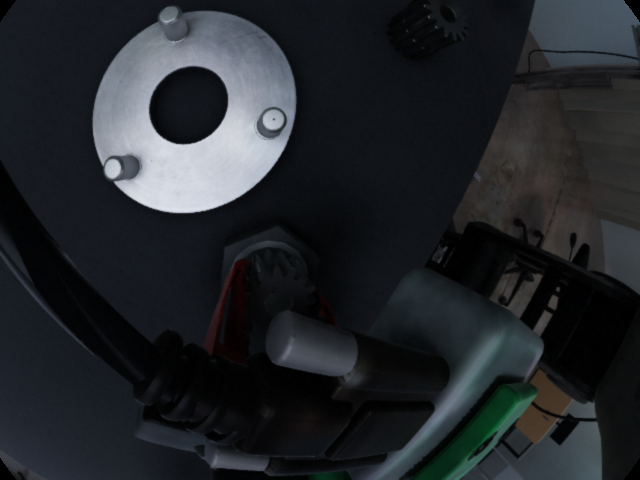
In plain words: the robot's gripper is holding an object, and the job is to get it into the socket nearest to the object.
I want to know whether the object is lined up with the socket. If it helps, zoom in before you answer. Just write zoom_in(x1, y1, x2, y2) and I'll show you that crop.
zoom_in(200, 200, 320, 320)
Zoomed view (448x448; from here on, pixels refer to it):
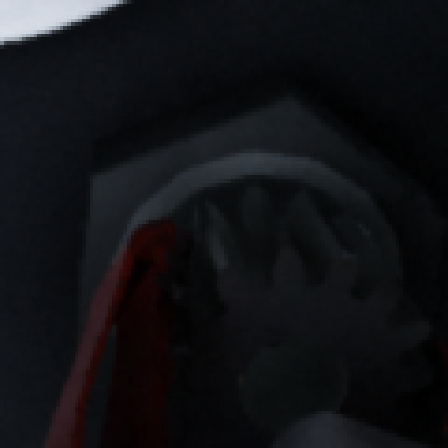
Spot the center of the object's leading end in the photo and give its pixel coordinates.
(259,307)
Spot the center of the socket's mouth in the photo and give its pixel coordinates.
(258,296)
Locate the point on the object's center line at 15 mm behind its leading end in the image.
(278,352)
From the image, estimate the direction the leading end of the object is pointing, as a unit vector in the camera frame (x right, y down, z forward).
[-0.35, -0.30, 0.89]
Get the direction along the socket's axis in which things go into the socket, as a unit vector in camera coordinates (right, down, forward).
[-0.29, -0.28, 0.92]
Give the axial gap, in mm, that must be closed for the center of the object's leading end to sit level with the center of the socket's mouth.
8.8 mm
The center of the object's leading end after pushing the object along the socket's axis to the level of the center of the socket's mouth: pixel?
(253,286)
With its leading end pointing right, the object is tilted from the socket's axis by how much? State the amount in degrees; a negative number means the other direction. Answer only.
-3
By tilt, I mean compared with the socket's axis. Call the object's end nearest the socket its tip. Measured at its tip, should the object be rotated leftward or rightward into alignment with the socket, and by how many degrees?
Rightward, 3°
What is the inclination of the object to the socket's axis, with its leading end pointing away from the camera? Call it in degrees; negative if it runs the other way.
-3
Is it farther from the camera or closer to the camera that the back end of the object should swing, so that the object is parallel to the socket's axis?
closer
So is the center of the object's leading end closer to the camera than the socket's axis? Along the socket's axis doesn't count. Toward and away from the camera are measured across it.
yes
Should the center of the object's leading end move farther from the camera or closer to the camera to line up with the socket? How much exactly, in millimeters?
2.2 mm farther
